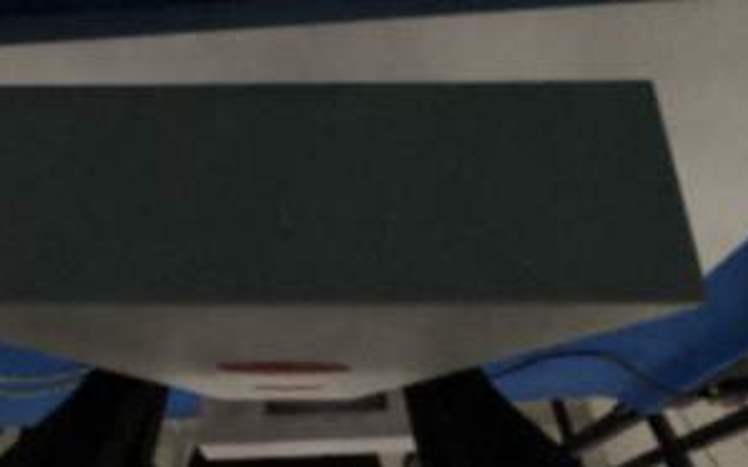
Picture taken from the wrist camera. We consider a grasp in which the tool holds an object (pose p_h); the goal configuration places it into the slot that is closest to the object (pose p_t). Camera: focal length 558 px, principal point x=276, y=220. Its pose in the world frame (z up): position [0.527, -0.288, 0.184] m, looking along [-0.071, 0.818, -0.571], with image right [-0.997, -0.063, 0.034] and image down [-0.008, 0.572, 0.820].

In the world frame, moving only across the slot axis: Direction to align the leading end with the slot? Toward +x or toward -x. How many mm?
-x, 17 mm

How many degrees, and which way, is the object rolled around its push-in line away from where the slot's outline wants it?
2° clockwise.

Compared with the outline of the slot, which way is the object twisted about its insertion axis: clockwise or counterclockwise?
It's twisted clockwise.

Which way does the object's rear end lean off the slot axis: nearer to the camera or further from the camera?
Nearer

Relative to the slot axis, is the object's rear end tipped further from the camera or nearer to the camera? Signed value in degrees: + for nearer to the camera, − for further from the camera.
+15

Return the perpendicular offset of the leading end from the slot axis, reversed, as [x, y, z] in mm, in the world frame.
[-17.5, -1.8, -3.0]

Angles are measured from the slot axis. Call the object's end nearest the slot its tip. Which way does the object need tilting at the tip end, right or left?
Right

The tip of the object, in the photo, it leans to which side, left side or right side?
left

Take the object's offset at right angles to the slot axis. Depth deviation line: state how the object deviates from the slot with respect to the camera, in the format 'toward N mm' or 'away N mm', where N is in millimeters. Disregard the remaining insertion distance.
toward 5 mm

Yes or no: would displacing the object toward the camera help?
No

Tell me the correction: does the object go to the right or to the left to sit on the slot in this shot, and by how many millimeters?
To the right, 17 millimeters
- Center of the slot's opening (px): x=324, y=391
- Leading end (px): x=286, y=380
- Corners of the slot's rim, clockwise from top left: x=262, y=372, x=382, y=367, x=388, y=410, x=263, y=415
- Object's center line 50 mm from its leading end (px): x=286, y=371
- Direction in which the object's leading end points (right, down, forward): [0.02, 0.33, 0.94]

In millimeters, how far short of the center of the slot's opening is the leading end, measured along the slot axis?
Hard to tell at this size: roughly 10 to 39 mm. A closer look would help.
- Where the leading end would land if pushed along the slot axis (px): x=287, y=399
